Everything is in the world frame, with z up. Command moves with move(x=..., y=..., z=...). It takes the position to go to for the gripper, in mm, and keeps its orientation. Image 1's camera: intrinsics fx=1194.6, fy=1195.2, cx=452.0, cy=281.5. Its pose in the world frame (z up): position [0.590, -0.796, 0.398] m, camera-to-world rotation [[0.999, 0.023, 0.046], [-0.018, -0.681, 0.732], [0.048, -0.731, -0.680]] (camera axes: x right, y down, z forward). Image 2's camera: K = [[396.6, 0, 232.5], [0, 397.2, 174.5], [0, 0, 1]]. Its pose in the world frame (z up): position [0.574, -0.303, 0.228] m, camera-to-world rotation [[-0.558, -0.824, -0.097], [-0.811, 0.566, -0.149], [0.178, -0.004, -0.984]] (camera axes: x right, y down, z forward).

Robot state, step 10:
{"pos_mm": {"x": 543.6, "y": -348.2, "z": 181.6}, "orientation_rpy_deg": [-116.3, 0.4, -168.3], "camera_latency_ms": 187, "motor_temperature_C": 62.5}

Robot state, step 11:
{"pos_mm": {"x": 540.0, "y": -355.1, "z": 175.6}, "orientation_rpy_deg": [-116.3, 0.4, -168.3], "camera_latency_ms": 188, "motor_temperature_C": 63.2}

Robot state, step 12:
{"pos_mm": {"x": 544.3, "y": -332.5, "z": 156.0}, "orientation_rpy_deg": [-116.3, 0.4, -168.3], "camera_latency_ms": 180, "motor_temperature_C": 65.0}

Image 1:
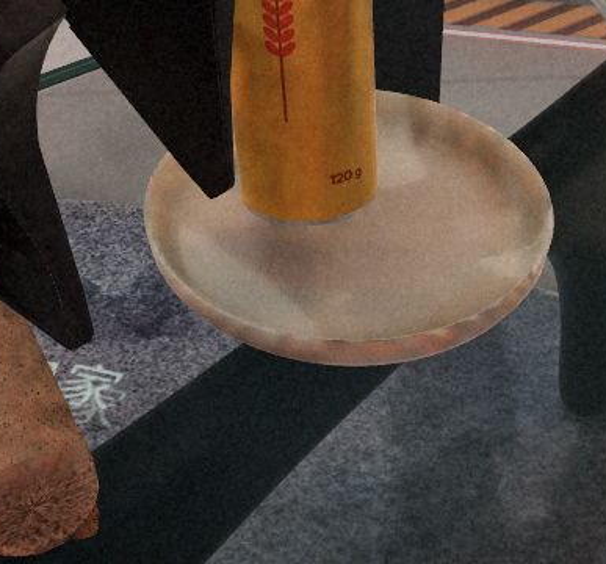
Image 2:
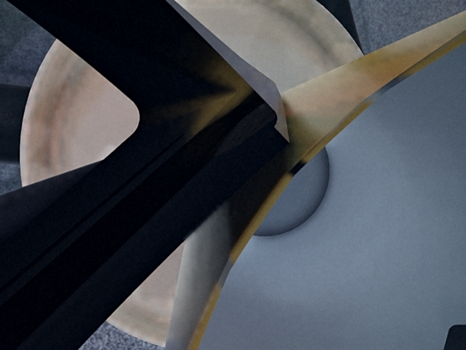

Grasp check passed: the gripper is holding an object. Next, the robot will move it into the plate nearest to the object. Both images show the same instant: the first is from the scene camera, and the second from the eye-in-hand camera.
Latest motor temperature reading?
65.0 C

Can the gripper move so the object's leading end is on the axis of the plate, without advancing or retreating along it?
move(x=562.8, y=-320.9, z=156.0)
